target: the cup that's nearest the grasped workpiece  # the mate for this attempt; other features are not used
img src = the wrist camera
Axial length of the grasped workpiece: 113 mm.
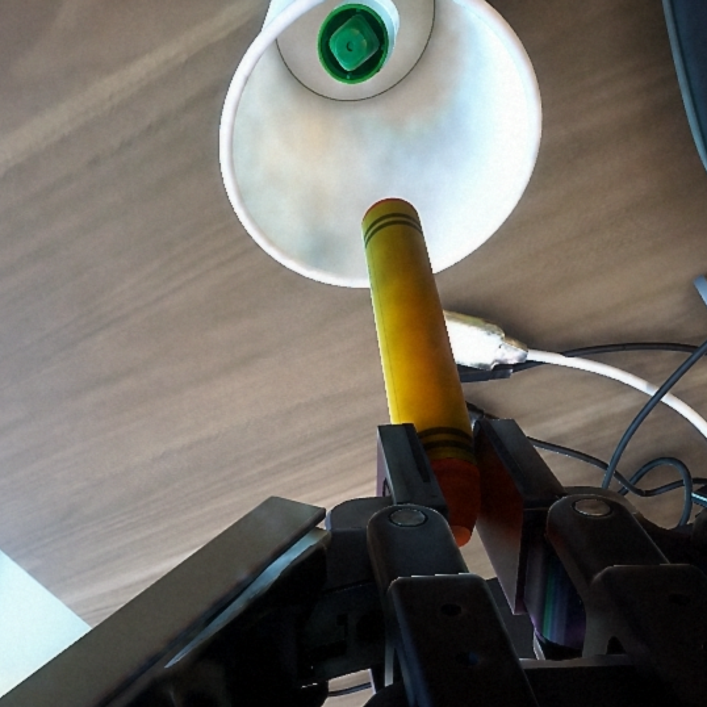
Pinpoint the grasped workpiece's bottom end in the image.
(390, 223)
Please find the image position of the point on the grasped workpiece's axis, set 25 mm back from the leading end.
(400, 274)
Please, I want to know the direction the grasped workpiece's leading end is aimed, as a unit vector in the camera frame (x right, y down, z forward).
[-0.01, -0.73, 0.68]
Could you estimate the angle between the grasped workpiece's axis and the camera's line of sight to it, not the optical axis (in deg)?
30
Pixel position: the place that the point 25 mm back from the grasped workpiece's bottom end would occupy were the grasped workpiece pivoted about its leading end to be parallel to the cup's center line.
(400, 275)
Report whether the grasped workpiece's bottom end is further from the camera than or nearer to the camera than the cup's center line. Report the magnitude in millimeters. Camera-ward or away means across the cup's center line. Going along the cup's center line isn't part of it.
11.7 mm further
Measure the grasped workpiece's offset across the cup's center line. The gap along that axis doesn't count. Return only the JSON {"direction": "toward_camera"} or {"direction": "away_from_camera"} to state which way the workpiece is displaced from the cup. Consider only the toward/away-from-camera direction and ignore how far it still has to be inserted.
{"direction": "away_from_camera"}
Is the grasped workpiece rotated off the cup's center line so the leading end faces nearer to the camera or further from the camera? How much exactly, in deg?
1° further
